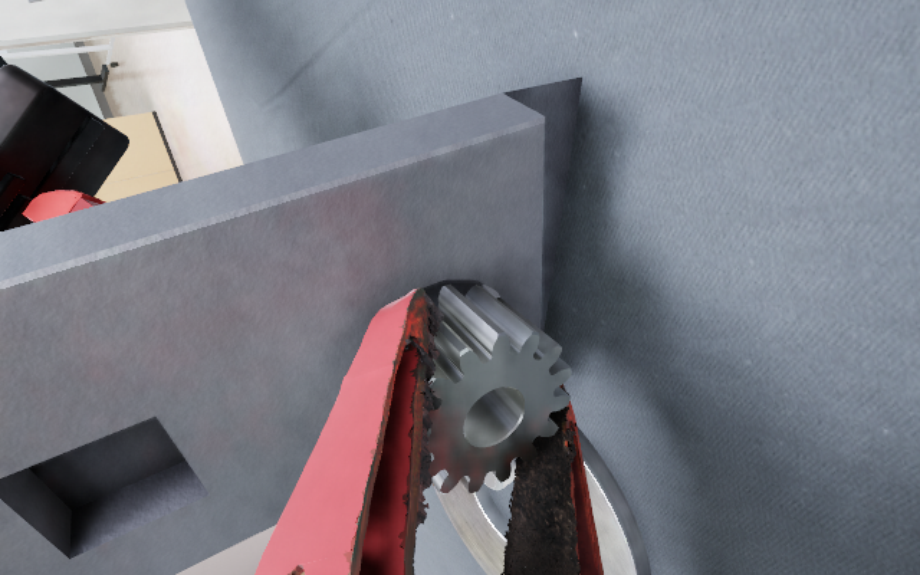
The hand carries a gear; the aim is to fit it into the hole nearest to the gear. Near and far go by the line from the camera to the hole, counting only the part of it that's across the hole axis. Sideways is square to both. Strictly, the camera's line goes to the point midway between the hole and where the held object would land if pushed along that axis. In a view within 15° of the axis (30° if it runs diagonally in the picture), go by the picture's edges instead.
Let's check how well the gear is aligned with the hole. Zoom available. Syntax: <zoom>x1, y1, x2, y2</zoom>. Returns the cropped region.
<zoom>290, 210, 570, 490</zoom>
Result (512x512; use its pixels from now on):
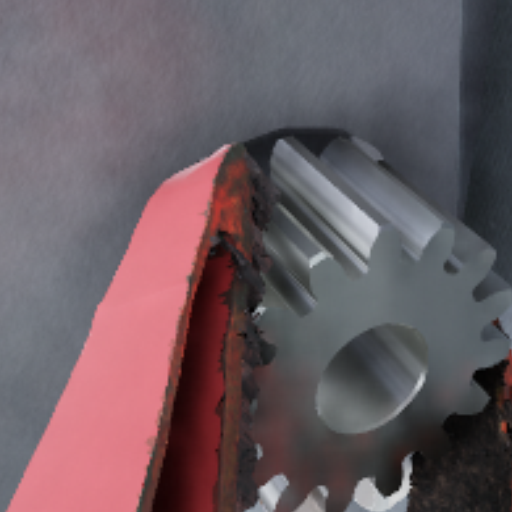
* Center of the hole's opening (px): (267, 255)
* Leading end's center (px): (280, 273)
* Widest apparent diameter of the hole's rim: 305 px
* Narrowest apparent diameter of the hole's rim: 201 px
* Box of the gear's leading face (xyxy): [135, 135, 408, 399]
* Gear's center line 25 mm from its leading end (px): (372, 378)
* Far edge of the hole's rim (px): (320, 328)
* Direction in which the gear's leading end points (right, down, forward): [-0.46, -0.40, 0.79]
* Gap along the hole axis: 4.0 mm
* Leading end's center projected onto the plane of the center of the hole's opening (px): (268, 255)
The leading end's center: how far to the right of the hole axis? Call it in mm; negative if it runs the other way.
0.1
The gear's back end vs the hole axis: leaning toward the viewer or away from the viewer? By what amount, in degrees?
Toward, 8°
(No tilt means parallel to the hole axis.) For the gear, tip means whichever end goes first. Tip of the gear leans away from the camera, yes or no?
Yes
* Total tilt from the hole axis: 9°
